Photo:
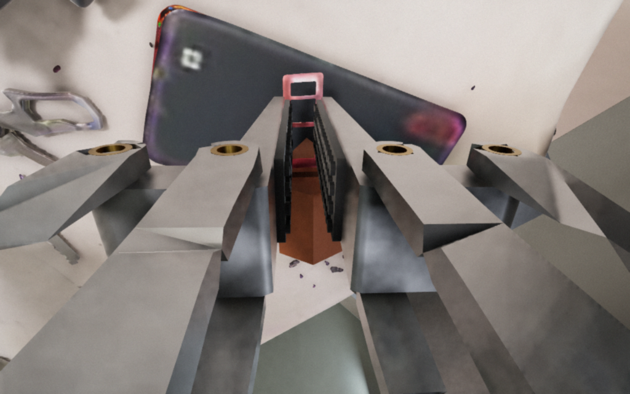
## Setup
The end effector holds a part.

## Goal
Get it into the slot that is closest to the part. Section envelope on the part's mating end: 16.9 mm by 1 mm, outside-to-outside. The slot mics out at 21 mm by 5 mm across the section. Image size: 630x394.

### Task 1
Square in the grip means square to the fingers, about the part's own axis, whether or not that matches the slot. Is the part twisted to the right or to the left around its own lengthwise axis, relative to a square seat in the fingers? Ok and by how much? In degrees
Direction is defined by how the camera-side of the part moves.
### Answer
0 degrees
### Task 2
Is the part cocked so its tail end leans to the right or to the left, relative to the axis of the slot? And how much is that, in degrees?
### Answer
0 degrees
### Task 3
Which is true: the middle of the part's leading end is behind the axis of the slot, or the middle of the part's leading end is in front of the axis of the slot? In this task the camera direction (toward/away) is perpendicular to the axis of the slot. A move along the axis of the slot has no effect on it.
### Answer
Behind
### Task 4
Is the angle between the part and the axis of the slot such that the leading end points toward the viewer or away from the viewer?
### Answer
Toward
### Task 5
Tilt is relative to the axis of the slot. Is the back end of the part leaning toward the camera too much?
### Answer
No
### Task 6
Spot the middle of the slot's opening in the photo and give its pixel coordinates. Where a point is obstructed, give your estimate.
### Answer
(310, 174)
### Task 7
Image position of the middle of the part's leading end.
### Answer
(302, 168)
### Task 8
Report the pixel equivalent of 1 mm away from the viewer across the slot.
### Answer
1.1
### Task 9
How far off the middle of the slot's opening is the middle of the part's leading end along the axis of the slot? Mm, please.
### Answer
2.0 mm
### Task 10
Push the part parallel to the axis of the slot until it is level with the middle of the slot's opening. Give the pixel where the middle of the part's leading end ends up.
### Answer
(302, 172)
